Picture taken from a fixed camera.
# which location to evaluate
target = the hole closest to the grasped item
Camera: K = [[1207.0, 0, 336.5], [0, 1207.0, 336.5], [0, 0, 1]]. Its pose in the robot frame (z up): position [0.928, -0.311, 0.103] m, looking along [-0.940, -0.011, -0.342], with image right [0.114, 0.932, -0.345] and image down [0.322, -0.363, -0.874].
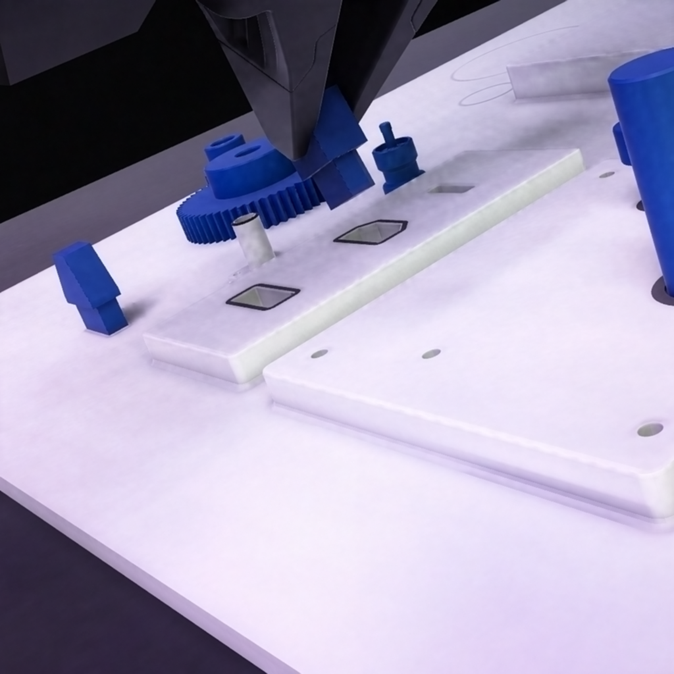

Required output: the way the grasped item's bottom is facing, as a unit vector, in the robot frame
[0.27, 0.14, -0.95]
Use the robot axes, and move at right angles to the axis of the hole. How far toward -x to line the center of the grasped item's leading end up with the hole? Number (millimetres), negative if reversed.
5.3
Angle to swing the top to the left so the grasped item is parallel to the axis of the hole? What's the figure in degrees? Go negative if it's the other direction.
-9
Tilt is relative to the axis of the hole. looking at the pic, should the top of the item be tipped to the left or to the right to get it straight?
right
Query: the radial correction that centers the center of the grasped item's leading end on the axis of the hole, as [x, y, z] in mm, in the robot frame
[-5.3, 1.9, 0.0]
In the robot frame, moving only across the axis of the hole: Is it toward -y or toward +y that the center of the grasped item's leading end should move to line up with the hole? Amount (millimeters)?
1.9 mm +y
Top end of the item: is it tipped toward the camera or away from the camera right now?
away
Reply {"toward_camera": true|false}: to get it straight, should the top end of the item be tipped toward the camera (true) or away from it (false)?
{"toward_camera": true}
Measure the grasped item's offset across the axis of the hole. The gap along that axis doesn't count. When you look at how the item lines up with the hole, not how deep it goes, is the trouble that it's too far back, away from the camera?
No
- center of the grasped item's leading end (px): [354, 196]
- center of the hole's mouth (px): [373, 231]
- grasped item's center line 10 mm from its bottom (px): [335, 162]
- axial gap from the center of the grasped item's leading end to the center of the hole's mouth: 12.0 mm
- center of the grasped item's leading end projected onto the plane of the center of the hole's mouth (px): [369, 239]
